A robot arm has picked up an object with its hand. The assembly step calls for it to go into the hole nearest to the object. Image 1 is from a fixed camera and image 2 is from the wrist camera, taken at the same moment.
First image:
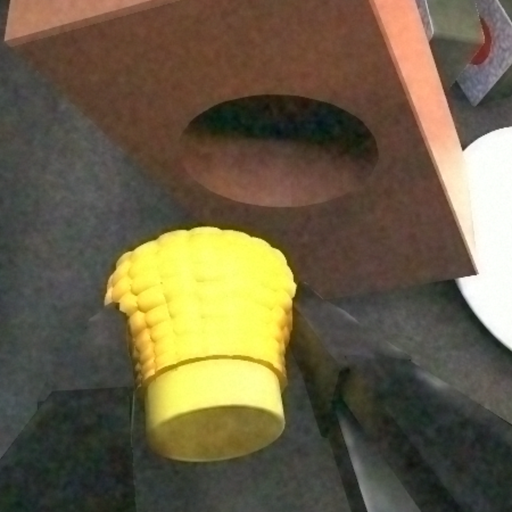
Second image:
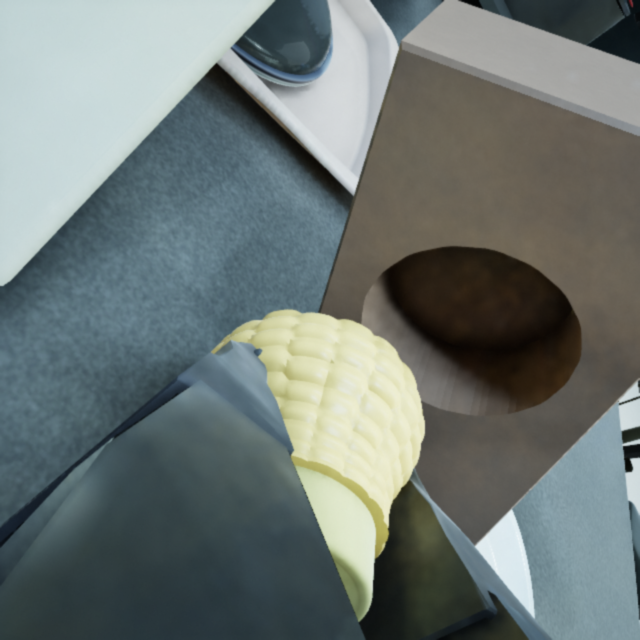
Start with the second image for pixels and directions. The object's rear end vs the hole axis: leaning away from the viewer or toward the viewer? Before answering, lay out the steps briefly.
If it were straight, the object would be seen about 51° from end-on
It's seen about 43° from end-on
Its rear end leans 51 - 43 = 8° toward the viewer, so its leading end points away from the viewer
Answer: Toward
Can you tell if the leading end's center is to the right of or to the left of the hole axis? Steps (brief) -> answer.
Leading end at (311, 396), hole at (463, 339)
Gap along the axis ≈ 21.0 mm
Pushed straight in, it lands at (347, 325)
Its miss has a component of 112.7 px to the left
Scale that way ≈ 5.06 px/mm
Offset = 112.7 / 5.06 = 22.3 mm
Answer: Left
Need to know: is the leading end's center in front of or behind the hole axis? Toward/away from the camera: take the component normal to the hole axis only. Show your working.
The second image: leading end at (311, 396), hole at (463, 339)
The first image: leading end at (202, 282), hole at (280, 157)
Let g be the gap along the axis, d the offset away from the second image's camera, and s the offset to the right in the second image
s ≈ -22.3 mm
In the second image it looks 16.5 mm out along the axis: 0.64 g + 0.76 d + 0.12 s = 16.5
In the first image it looks 26.6 mm out along the axis: 0.84 g + 0.5 d - 0.24 s = 26.6
Solving: g = 20.6 mm, d = 7.9 mm
Answer: Behind
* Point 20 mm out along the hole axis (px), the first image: (280, 244)
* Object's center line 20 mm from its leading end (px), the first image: (210, 362)
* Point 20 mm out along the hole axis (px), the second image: (444, 414)
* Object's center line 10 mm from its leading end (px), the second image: (302, 436)
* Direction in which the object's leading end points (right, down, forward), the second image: [0.14, -0.56, 0.82]
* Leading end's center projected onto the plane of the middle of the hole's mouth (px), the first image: (205, 197)
